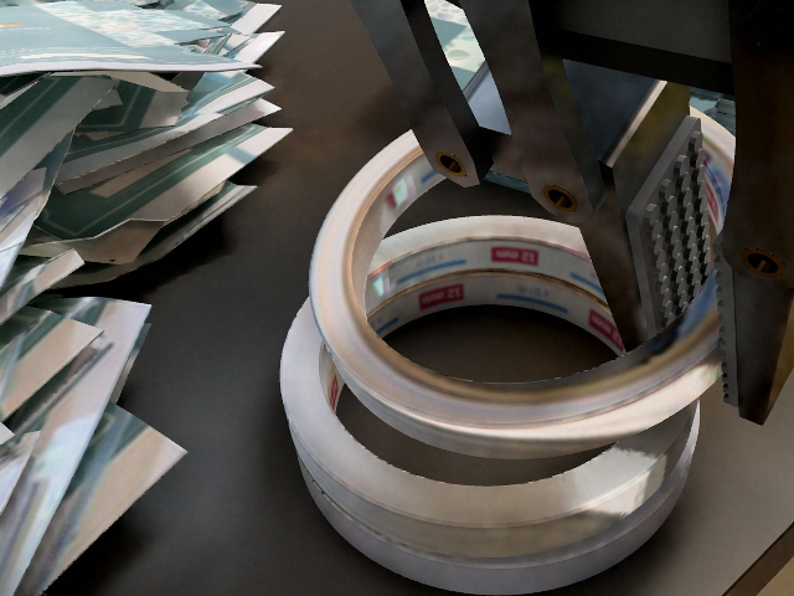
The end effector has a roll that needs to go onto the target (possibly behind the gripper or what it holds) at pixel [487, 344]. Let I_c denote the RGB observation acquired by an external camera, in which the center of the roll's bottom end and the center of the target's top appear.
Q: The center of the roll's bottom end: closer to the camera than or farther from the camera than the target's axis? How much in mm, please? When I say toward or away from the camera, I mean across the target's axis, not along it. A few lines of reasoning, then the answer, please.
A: Leading end at x=535, y=266, target at x=487, y=344
Gap along the axis ≈ 19.3 mm
Pushed straight on, it lands at x=532, y=328
Its miss has a component of 17.7 px farther from the camera
Scale that way ≈ 3.18 px/mm
Offset = 17.7 / 3.18 = 5.6 mm
Answer: 5.6 mm farther

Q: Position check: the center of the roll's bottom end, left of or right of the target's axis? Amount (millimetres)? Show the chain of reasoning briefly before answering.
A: Leading end at x=535, y=266, target at x=487, y=344
Gap along the axis ≈ 19.3 mm
Pushed straight on, it lands at x=532, y=328
Its miss has a component of 44.1 px right
Scale that way ≈ 4.41 px/mm
Offset = 44.1 / 4.41 = 10.0 mm
Answer: 10.0 mm right

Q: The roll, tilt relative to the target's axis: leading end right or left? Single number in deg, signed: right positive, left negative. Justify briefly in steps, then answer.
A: Leading end at x=535, y=266
10 mm back along its center line: x=529, y=234
If it were straight, that would be at x=536, y=230
The difference has a component of 7.8 px left
At about 4.88 px/mm, that's 7.8 / 4.88 = 1.6 mm
Its back end leans asin(1.6 / 10) = 9° that way, so its leading end points right
Answer: 9

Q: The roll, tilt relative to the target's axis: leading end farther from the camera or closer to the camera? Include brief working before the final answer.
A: If it were straight, the roll would be seen about 48° from end-on
It's seen about 42° from end-on
Its back end leans 48 - 42 = 6° closer to the camera, so its leading end points farther from the camera
Answer: farther

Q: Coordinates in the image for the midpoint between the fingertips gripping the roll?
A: x=720, y=342

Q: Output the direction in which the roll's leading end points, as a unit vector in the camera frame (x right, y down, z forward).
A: [0.24, 0.63, 0.74]

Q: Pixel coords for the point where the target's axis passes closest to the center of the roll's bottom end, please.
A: x=487, y=282

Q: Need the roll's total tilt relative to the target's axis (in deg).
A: 11
